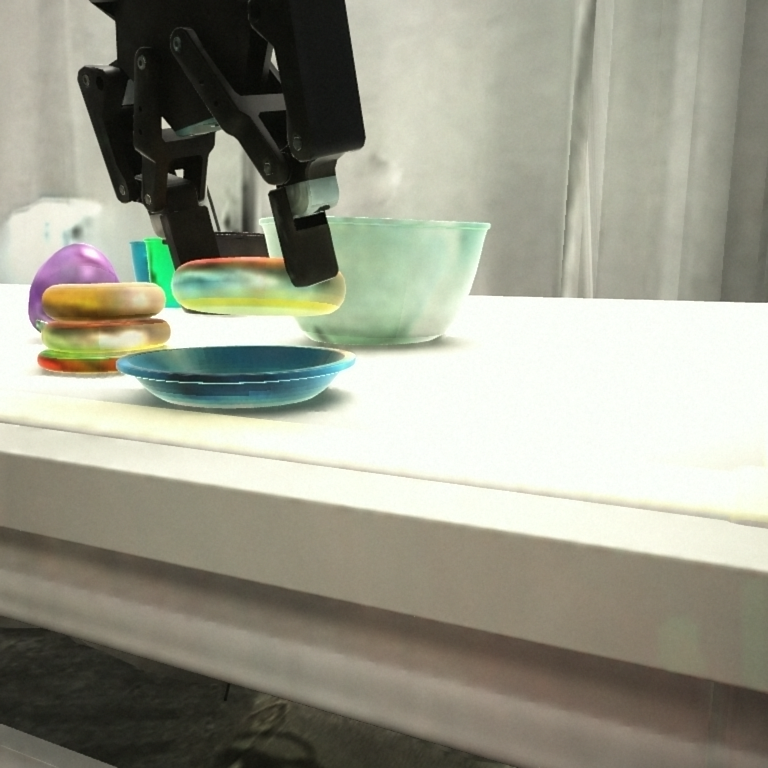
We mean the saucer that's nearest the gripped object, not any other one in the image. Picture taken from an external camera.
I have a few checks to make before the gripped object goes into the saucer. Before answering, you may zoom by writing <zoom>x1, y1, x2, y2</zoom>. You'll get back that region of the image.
<zoom>90, 160, 500, 570</zoom>
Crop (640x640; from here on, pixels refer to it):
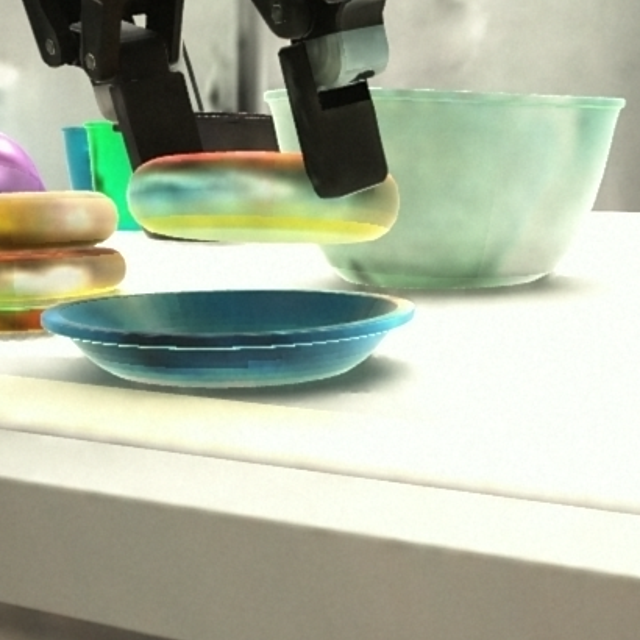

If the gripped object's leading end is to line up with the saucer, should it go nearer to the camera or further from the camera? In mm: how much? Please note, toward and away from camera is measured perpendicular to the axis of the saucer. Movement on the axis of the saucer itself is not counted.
Can't tell exactly from this view: somewhere between 16 mm nearer and 2 mm nearer. I'd look again from closer, or from another side.

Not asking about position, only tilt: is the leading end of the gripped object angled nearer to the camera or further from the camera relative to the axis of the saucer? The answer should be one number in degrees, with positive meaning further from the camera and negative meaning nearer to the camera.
-8

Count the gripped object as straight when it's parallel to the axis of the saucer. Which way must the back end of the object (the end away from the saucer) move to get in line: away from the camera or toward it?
Toward it

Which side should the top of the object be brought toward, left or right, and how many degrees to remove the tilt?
Left, 3°

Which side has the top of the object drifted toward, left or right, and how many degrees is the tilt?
Right, 3°

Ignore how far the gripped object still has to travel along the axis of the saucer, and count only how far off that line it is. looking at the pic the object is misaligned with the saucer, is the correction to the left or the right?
to the left

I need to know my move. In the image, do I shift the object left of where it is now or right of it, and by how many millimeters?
Left of it, 9 mm

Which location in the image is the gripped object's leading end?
(262,237)

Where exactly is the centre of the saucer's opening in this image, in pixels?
(230,309)

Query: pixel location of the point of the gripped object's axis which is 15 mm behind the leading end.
(264,182)

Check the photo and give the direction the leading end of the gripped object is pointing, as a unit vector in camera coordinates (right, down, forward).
[-0.03, 1.00, 0.02]

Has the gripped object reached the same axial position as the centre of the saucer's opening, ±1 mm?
no

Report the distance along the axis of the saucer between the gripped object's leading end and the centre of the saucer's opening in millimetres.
19 mm

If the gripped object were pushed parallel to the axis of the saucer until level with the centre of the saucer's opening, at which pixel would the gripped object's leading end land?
(264,305)

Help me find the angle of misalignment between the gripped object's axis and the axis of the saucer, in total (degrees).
8°
